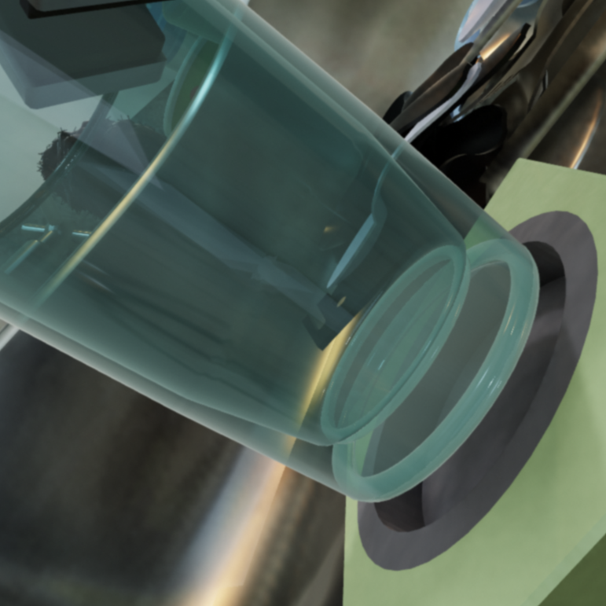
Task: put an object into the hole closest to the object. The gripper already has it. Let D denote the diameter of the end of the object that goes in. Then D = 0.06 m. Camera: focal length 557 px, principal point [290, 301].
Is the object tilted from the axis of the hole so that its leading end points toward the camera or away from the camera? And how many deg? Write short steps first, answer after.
If it were straight, the object would be seen about 72° from end-on
It's seen about 68° from end-on
Its back end leans 72 - 68 = 4° toward the camera, so its leading end points away from the camera
Final answer: away, 4 degrees
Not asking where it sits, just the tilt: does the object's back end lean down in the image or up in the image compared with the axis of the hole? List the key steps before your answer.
Leading end at [432, 370]
50 mm back along its center line: [219, 227]
If it were straight, that would be at [208, 247]
The difference has a component of 22.5 px up in the image
At about 5.25 px/mm, that's 22.5 / 5.25 = 4.3 mm
Its back end leans asin(4.3 / 50) = 5° that way, so its leading end points down in the image
Final answer: up
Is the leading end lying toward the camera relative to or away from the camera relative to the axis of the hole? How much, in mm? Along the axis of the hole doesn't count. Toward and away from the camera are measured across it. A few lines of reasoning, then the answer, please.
Leading end at [432, 370], hole at [453, 378]
Gap along the axis ≈ 4.6 mm
Pushed straight in, it lands at [451, 381]
Its miss has a component of 0.2 px away from the camera
Scale that way ≈ 1.87 px/mm
Offset = 0.2 / 1.87 = 0.1 mm
Final answer: away, 0.1 mm
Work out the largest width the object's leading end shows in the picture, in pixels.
299 px
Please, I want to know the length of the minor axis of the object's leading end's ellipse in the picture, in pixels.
120 px
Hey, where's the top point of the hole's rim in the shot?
[529, 241]
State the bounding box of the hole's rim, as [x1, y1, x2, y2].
[372, 241, 565, 532]
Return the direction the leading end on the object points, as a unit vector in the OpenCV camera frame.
[0.83, 0.55, 0.11]
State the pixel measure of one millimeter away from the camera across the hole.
1.9
